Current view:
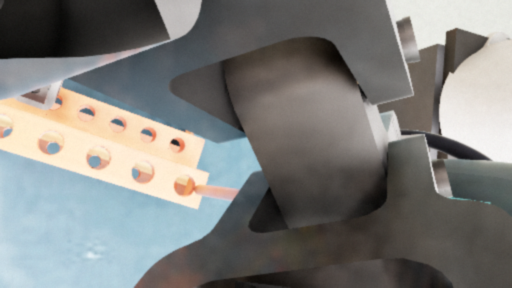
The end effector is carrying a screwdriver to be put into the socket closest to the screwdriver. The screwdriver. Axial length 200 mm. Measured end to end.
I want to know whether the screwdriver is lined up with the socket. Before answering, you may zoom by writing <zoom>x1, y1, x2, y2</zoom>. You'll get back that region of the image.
<zoom>140, 140, 240, 240</zoom>
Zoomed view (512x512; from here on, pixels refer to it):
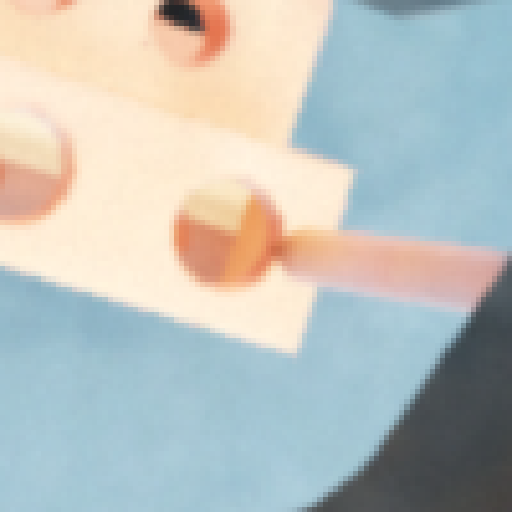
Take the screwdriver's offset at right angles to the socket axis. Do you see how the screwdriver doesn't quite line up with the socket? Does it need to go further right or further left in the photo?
It needs to go further left.
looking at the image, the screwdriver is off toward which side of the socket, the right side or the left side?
the right side
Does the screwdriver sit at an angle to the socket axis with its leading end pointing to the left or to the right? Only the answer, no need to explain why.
Left
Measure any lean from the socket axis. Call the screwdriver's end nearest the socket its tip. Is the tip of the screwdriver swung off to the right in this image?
No.
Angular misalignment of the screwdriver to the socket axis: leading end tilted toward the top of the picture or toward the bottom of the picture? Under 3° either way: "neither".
neither
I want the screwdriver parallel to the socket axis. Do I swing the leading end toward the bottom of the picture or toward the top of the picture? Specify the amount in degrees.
0°
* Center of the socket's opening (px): [229, 233]
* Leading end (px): [280, 251]
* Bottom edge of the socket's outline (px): [228, 288]
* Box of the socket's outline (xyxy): [174, 179, 283, 288]
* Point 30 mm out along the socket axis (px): [296, 244]
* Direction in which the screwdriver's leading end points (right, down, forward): [-0.43, 0.04, 0.90]
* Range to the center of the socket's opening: 26.5 cm
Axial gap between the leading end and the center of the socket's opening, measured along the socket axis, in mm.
Can't tell exactly when looking along the axis: roughly 0 to 27 mm. A side view would settle it.
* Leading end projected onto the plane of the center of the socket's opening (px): [244, 244]
